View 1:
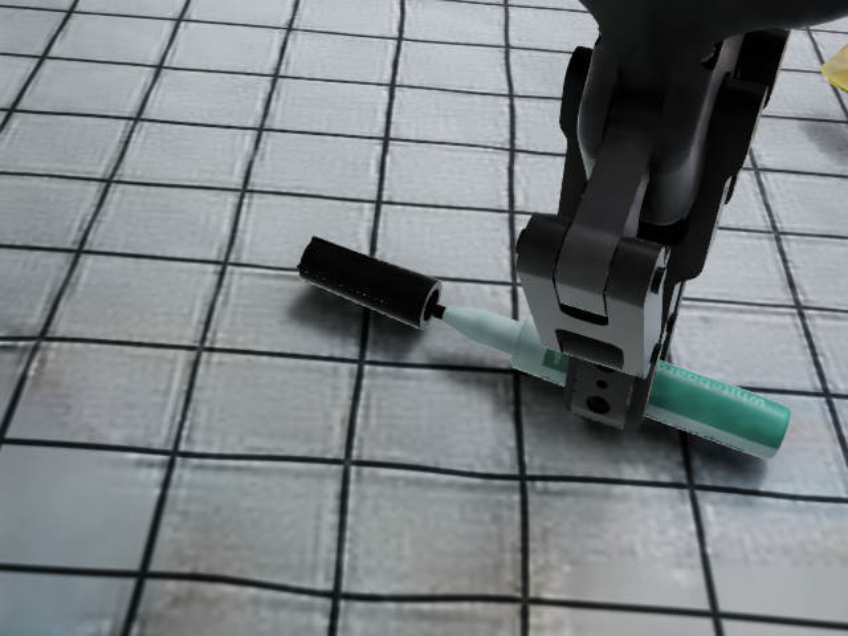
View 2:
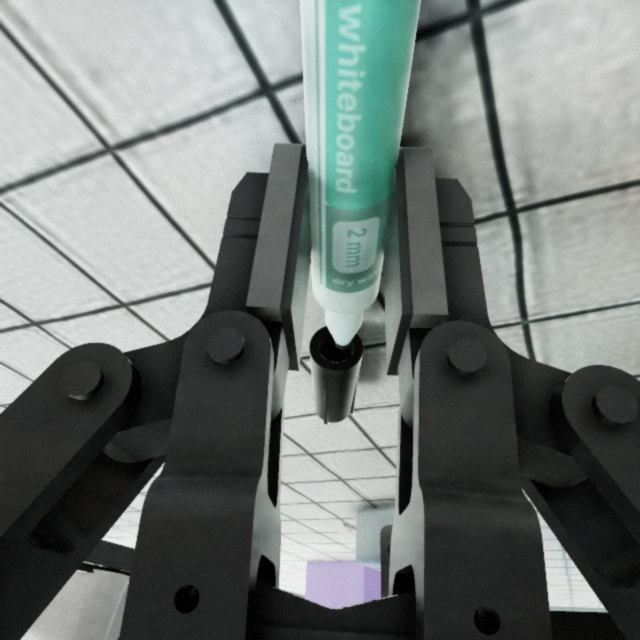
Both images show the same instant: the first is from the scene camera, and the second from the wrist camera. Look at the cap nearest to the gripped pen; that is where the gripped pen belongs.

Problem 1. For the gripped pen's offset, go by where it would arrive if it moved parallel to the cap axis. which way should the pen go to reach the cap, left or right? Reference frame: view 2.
left
